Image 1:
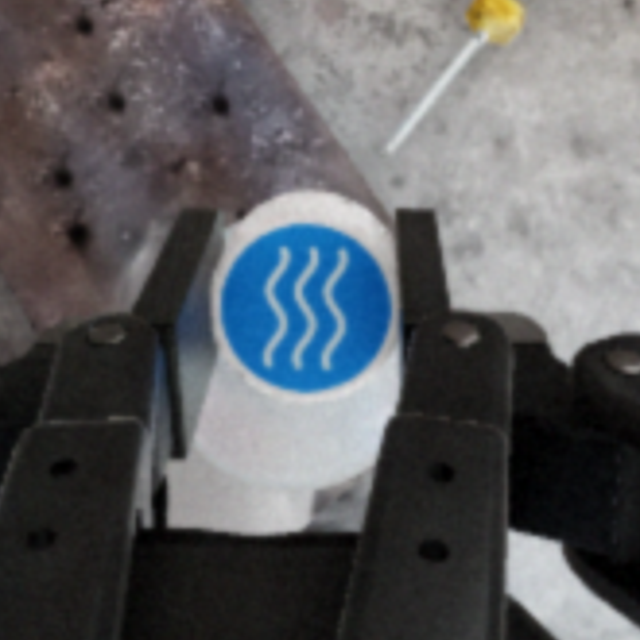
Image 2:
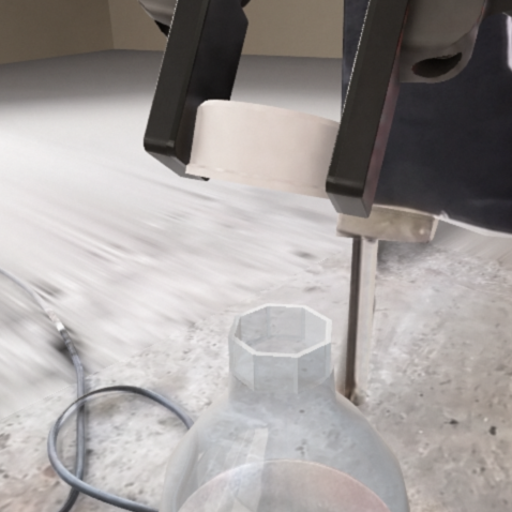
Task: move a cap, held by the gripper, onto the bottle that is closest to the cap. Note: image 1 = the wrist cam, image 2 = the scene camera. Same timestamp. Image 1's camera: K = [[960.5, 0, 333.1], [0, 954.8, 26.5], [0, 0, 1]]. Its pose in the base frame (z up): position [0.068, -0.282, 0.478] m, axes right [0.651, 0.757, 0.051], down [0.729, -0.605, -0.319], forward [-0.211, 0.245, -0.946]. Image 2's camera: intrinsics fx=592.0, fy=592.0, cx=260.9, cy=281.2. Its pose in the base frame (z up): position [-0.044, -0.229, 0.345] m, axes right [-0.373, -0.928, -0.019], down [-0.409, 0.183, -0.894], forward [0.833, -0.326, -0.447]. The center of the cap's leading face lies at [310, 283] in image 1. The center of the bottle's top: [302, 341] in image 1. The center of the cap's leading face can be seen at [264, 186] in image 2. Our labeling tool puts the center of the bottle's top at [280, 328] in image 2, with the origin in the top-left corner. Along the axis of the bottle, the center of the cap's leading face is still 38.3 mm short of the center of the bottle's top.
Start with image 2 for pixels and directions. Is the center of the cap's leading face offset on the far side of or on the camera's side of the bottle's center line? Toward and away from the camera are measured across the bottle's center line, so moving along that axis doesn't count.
Camera's side
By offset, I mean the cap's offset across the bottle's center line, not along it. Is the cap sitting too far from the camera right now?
No
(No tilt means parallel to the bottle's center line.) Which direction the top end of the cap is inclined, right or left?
It is inclined to the right.
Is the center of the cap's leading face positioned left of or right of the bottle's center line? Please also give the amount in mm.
Left, 3 mm
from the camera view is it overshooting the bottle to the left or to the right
to the left
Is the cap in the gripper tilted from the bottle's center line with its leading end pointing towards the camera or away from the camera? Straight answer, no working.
Towards
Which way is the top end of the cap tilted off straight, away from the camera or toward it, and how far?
Away from the camera, 17 degrees
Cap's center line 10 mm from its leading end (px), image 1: [306, 300]
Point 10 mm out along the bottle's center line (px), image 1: [303, 340]
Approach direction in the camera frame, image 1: [-0.05, 0.32, 0.95]
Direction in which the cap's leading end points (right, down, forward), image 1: [0.04, -0.01, 1.00]
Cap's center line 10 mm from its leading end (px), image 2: [273, 136]
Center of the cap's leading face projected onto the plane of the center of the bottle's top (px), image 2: [267, 347]
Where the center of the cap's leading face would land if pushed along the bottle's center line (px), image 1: [305, 295]
